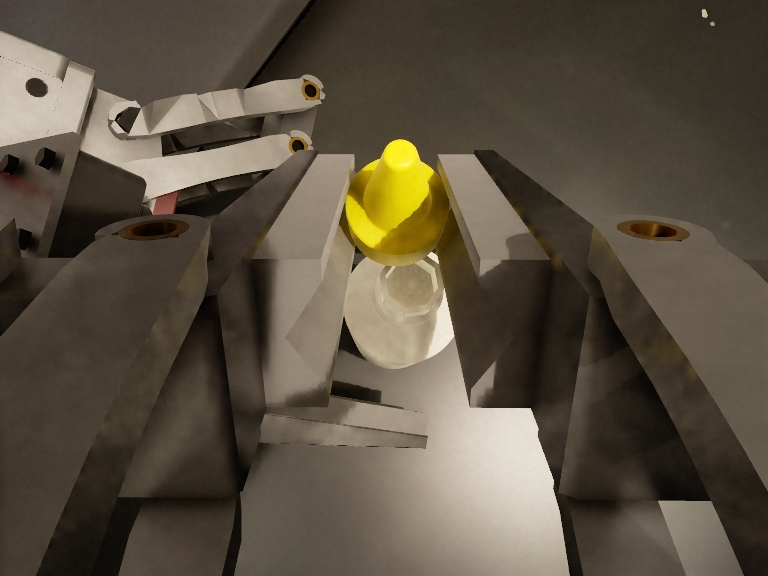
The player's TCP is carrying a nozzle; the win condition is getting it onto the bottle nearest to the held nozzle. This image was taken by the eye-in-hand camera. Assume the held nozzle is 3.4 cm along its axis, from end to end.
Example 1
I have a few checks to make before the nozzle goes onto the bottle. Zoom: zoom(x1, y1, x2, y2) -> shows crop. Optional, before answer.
zoom(230, 40, 520, 330)
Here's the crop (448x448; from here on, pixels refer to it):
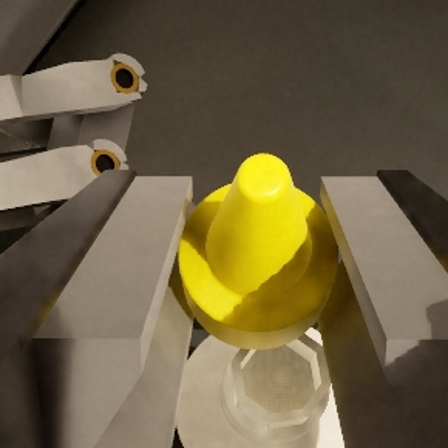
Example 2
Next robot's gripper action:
Shift the nozzle 4.2 mm to the right and 10.4 mm toward the bottom of the picture. Then push it straight on.
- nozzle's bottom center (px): (256, 280)
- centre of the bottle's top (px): (280, 373)
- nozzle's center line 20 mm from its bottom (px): (260, 227)
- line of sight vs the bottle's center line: 10°
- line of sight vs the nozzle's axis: 18°
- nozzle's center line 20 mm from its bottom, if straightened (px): (264, 232)
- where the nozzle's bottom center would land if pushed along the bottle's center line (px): (252, 305)
